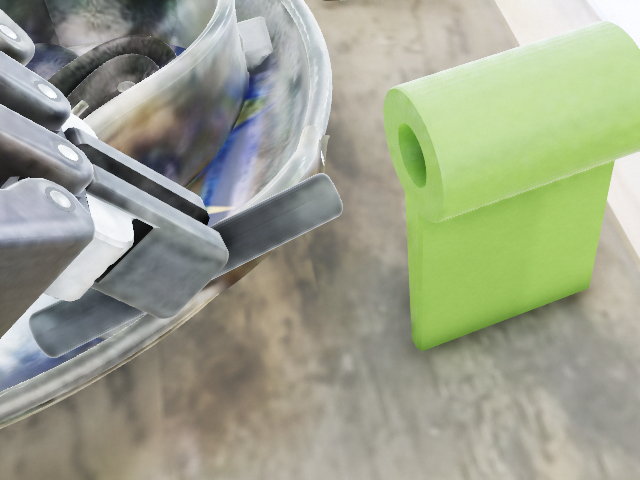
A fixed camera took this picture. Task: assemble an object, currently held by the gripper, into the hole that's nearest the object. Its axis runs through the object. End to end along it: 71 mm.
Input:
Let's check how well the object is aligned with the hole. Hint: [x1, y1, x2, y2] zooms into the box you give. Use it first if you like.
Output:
[100, 0, 430, 330]
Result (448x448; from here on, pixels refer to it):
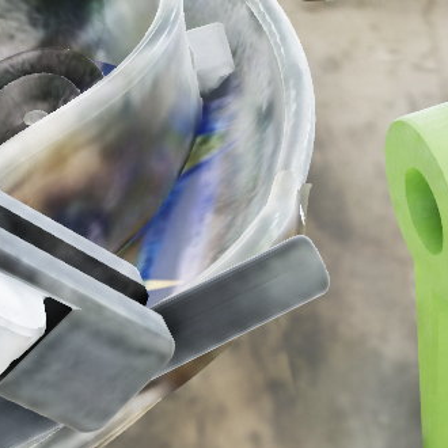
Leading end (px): (319, 259)
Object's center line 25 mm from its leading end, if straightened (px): (173, 309)
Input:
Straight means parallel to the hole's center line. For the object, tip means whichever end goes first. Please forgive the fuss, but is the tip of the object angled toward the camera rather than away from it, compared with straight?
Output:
Yes
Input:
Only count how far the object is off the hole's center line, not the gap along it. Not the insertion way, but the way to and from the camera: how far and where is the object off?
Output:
2 mm too far from the camera
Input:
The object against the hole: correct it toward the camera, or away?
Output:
toward the camera
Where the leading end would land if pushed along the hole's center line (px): (424, 224)
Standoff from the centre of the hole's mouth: 19 mm
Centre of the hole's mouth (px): (423, 211)
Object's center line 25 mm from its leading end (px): (180, 328)
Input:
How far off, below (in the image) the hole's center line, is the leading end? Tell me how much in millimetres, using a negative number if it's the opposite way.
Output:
2
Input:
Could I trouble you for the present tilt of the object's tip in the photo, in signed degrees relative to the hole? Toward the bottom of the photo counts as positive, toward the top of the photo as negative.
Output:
-8°
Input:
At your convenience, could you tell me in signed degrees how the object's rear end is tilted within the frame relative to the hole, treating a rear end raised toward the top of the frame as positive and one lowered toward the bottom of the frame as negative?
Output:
-8°
